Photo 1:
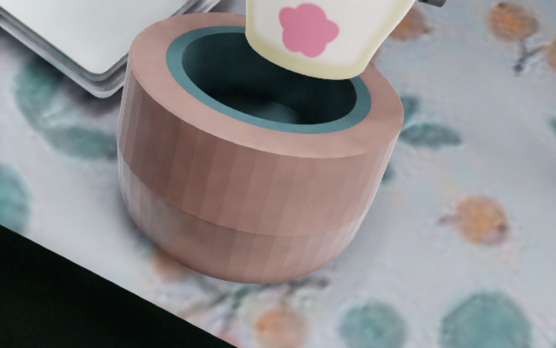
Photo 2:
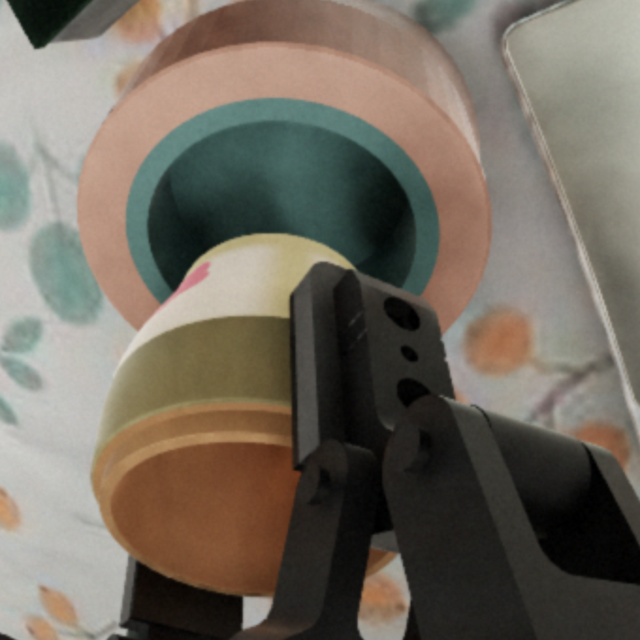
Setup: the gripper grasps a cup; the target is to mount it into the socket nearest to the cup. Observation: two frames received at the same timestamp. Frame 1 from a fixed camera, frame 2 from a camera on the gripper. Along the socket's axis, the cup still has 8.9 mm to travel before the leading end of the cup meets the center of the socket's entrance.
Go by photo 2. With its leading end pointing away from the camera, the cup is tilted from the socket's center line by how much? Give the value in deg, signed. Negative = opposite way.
-2.1

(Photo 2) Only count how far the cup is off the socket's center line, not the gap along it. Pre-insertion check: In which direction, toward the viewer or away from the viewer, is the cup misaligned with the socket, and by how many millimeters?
Away from the viewer, 10.5 mm

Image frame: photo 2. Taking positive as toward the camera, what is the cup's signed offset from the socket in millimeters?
-10.5 mm

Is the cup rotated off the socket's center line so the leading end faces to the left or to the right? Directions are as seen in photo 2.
Left

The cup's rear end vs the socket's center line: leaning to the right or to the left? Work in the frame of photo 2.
Right
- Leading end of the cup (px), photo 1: (305, 50)
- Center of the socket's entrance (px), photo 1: (270, 74)
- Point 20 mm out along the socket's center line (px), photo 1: (285, 18)
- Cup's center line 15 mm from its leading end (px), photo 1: (318, 7)
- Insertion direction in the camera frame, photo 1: [-0.24, 0.80, 0.55]
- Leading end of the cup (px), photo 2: (274, 306)
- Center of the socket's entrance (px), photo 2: (280, 242)
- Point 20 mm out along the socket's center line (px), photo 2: (271, 301)
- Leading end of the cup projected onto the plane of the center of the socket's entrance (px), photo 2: (278, 280)
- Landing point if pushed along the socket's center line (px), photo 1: (298, 74)

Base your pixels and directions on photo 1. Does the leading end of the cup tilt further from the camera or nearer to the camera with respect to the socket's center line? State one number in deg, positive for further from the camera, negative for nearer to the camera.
-2.9

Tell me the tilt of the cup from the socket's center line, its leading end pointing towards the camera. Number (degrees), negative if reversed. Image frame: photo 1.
2.9
